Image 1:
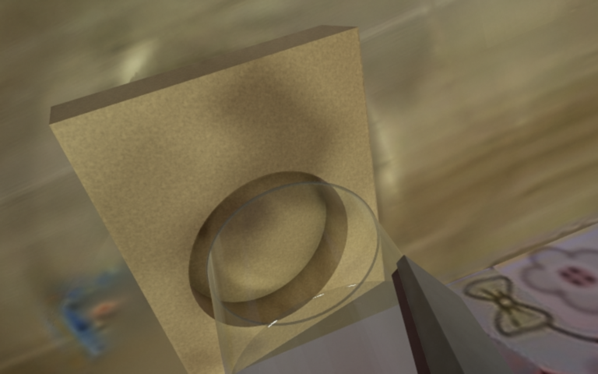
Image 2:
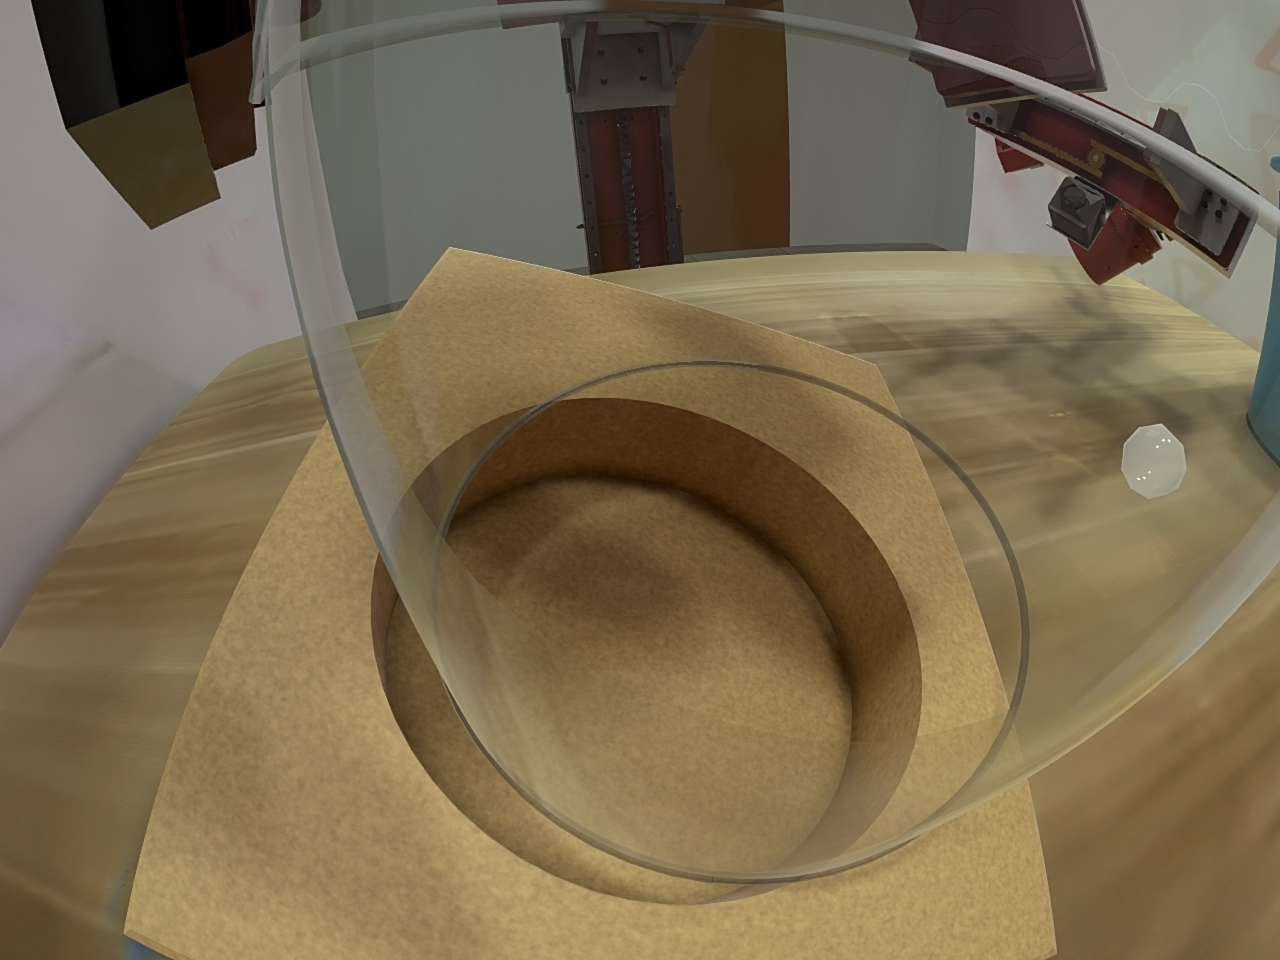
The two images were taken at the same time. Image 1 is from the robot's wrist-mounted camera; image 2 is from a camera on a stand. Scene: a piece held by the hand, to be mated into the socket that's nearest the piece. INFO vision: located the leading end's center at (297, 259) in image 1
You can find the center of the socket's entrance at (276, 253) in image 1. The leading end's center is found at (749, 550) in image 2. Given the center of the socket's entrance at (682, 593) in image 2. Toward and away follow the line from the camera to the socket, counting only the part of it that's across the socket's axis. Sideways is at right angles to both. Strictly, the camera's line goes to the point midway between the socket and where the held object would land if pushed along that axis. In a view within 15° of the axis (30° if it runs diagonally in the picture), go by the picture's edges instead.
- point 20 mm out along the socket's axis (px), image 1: (299, 279)
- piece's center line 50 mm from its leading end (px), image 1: (340, 363)
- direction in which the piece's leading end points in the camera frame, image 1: [-0.27, -0.47, 0.84]
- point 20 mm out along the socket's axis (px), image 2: (746, 489)
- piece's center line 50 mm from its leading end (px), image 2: (859, 81)
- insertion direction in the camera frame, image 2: [-0.28, 0.67, 0.69]
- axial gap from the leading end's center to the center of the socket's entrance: 10.2 mm
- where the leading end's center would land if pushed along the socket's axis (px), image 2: (716, 596)
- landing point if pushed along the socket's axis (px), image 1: (285, 247)
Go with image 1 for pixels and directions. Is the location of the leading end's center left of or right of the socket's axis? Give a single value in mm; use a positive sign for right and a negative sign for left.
4.6
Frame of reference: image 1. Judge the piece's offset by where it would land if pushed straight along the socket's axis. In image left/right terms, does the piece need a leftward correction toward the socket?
Yes
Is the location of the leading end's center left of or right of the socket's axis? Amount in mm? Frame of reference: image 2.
right, 3.9 mm
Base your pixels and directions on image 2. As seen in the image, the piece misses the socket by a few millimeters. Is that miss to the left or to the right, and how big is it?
To the right, 3.9 mm
